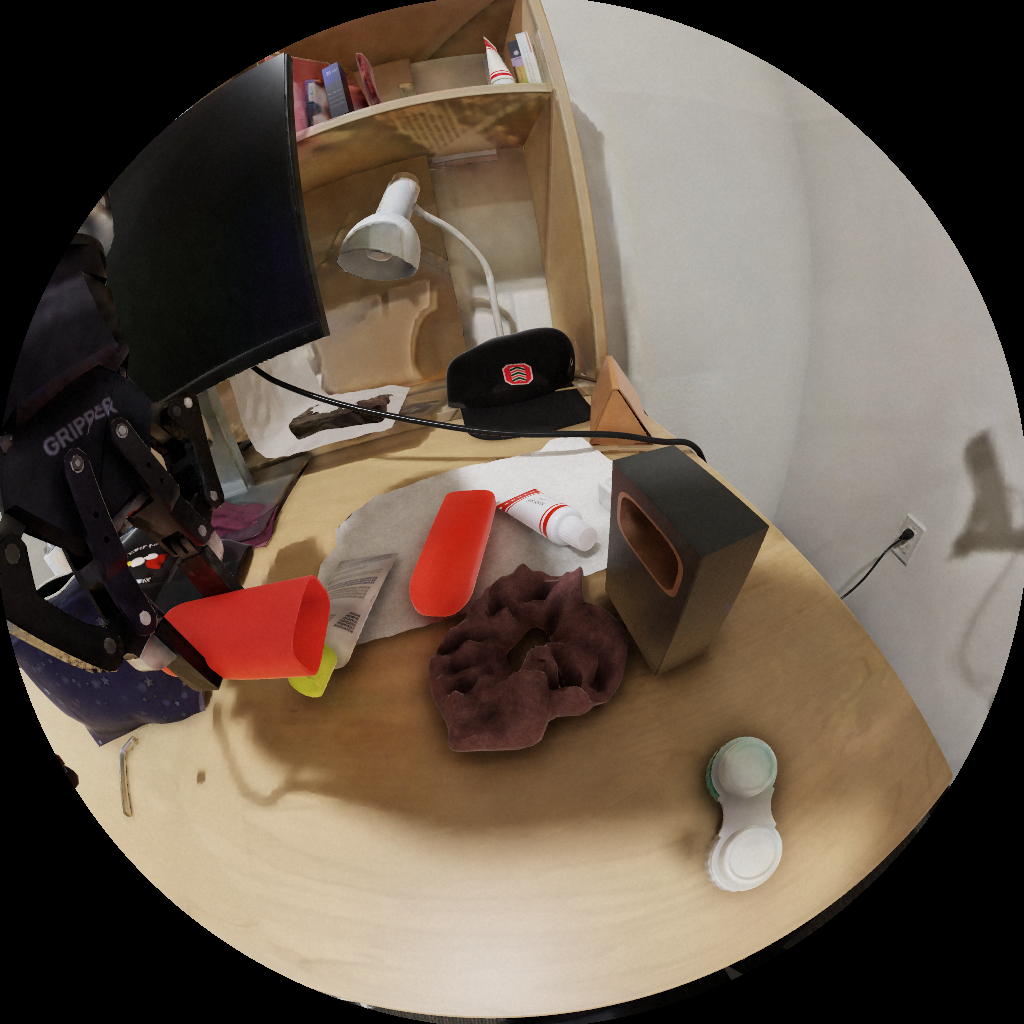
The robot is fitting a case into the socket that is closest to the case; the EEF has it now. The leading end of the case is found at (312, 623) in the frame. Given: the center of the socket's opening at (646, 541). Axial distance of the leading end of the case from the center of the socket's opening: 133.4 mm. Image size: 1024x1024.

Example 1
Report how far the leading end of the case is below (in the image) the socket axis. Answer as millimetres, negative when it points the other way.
-5.6
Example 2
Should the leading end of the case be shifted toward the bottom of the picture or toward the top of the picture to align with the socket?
Down
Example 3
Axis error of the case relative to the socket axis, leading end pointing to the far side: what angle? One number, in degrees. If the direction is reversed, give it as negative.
-4
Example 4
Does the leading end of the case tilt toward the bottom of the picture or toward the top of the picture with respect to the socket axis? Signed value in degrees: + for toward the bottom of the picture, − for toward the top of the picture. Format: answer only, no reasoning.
4
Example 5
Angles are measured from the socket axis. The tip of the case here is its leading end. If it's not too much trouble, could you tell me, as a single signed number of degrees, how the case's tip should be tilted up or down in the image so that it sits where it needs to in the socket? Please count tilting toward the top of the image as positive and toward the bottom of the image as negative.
+4°
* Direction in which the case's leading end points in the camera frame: [0.97, -0.22, 0.04]
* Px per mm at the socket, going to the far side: 1.1
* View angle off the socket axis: 64 degrees
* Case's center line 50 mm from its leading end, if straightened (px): (223, 642)
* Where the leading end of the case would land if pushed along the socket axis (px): (642, 528)
